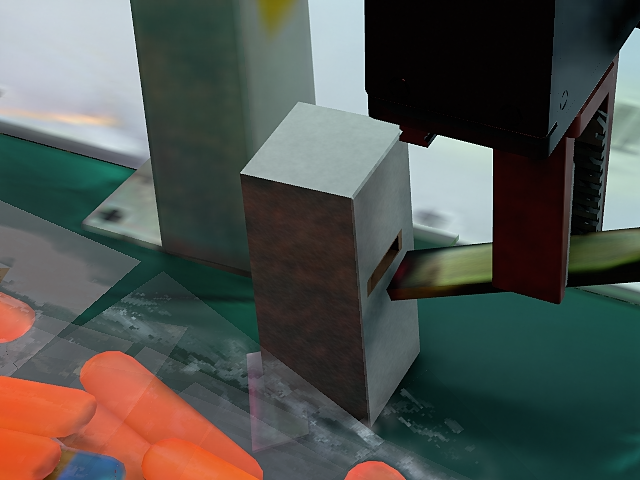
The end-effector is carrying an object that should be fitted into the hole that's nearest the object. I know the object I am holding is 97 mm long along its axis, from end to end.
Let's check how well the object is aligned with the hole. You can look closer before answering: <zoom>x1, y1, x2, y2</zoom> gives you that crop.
<zoom>340, 200, 520, 380</zoom>
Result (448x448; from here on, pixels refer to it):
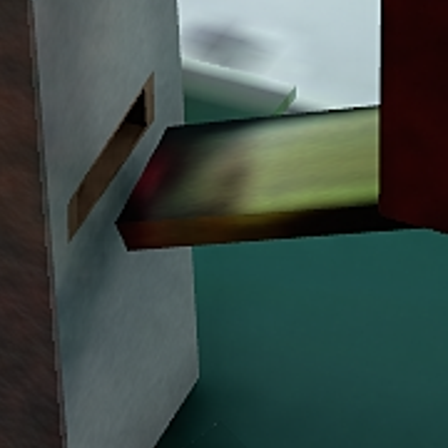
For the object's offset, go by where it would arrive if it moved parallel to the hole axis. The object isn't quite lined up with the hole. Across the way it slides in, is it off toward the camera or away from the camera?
away
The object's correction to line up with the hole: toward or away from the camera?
Toward
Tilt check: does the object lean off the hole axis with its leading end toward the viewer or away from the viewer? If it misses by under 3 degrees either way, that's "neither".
away
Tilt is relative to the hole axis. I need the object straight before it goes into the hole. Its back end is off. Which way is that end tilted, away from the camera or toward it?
Toward the camera.
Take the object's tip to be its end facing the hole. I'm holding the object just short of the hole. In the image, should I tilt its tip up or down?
Up
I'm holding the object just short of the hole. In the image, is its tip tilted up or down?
Down
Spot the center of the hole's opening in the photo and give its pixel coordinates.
(111, 155)
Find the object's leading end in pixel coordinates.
(143, 188)
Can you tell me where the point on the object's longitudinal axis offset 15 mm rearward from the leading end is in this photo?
(255, 177)
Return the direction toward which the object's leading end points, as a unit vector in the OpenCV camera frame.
[-0.82, 0.09, 0.57]
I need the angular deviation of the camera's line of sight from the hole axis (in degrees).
70 degrees
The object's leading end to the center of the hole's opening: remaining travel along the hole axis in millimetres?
3.7 mm
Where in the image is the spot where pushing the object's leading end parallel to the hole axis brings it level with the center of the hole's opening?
(113, 181)
